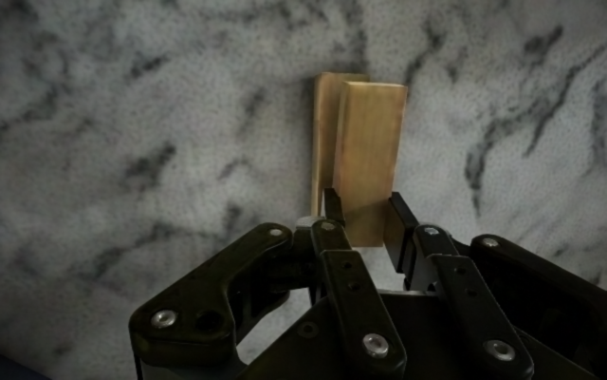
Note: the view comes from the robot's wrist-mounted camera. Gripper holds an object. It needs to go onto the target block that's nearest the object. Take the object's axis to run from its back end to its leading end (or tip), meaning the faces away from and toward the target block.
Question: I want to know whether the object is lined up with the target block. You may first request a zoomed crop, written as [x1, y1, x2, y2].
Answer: [230, 0, 580, 350]
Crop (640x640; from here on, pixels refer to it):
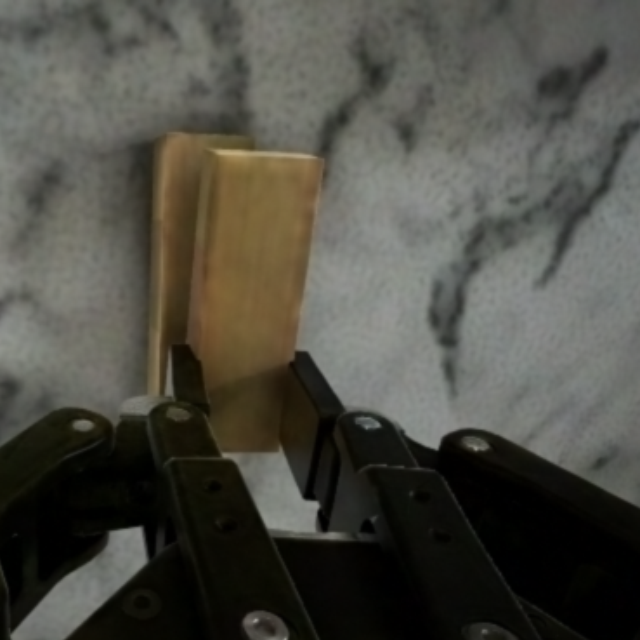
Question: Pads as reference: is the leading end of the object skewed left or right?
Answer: left
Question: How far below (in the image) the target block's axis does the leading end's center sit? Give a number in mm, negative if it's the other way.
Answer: 2.2
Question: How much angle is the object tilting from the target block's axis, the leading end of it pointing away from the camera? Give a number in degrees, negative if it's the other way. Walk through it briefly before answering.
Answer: Leading end at (235, 299)
10 mm back along its center line: (246, 312)
If it were straight, that would be at (249, 305)
The difference has a component of 0.7 px toward the camera
At about 3.81 px/mm, that's 0.7 / 3.81 = 0.2 mm
Its back end leans asin(0.2 / 10) = 1° that way, so its leading end points away from the camera
Answer: 1
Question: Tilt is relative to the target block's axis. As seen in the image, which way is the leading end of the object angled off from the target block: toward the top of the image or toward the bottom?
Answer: top
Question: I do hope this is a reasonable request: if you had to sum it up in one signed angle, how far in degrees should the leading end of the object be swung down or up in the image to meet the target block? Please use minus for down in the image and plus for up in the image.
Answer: -10°
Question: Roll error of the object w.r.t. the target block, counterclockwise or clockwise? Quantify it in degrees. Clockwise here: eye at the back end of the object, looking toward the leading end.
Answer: clockwise, 1 deg
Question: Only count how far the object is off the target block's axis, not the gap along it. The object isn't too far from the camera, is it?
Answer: Yes, it is.
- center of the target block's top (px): (206, 279)
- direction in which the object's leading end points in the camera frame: [-0.10, -0.37, 0.92]
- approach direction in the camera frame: [-0.19, -0.21, 0.96]
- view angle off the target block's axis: 18 deg
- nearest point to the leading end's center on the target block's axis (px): (215, 282)
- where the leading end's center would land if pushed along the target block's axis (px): (225, 295)
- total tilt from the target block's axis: 10 deg
